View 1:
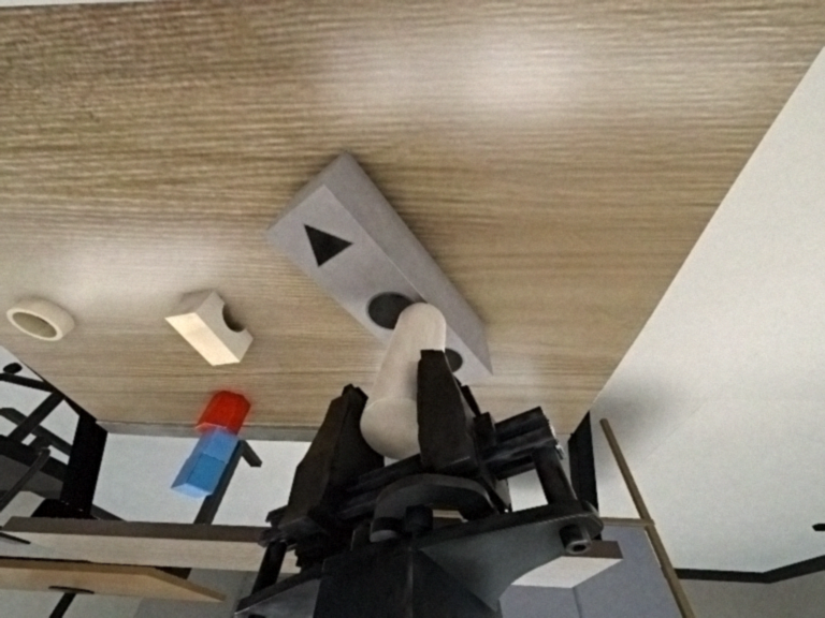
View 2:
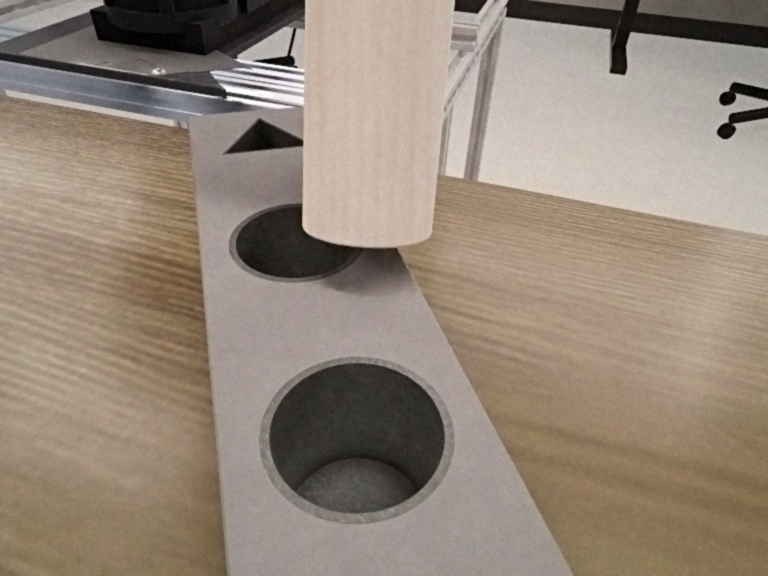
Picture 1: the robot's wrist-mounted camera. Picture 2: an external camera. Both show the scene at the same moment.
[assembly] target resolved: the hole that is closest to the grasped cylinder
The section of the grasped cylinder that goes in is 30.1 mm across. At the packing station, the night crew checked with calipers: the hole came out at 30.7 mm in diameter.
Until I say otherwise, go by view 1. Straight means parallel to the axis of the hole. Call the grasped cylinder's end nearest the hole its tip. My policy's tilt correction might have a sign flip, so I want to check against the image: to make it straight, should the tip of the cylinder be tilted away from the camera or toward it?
The tip should be tilted toward the camera.
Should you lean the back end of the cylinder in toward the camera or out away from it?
away
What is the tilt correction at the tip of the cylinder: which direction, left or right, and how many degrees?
Left, 6°
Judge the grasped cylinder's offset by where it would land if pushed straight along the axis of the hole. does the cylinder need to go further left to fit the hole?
yes
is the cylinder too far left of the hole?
no
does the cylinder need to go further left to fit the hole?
yes
